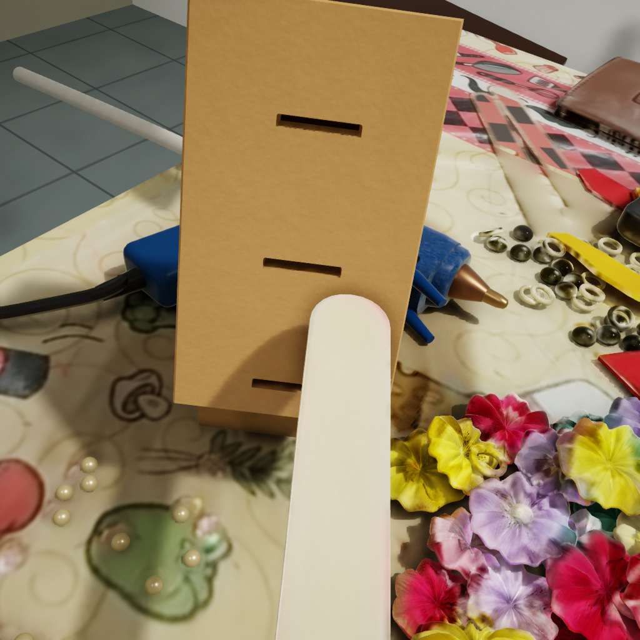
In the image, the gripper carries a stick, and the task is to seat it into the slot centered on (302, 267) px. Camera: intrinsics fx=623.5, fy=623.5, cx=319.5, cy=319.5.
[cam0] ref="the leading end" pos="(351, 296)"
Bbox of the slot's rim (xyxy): [262, 257, 342, 277]
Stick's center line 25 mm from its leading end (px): (344, 410)
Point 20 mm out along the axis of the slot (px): (296, 306)
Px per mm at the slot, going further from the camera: 4.9
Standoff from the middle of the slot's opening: 6 mm
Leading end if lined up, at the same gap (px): (300, 278)
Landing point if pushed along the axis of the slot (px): (350, 285)
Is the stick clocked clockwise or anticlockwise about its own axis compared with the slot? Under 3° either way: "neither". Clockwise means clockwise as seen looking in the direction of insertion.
neither
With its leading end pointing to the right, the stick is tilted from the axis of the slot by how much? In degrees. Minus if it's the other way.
2.4
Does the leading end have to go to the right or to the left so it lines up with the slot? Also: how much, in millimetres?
Left, 10 mm
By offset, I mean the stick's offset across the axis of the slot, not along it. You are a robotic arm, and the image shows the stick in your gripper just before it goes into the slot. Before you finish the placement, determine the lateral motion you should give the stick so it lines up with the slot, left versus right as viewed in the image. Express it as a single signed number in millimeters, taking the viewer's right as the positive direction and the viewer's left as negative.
-10 mm
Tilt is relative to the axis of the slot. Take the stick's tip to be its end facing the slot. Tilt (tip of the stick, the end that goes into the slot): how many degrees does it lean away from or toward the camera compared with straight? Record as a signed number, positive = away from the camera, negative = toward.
-25.9°
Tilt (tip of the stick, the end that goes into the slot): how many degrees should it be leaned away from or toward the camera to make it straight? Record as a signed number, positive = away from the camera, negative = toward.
25.9°
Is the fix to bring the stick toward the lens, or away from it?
Toward the lens, 3 mm.
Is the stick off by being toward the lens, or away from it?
Away from the lens, 3 mm.
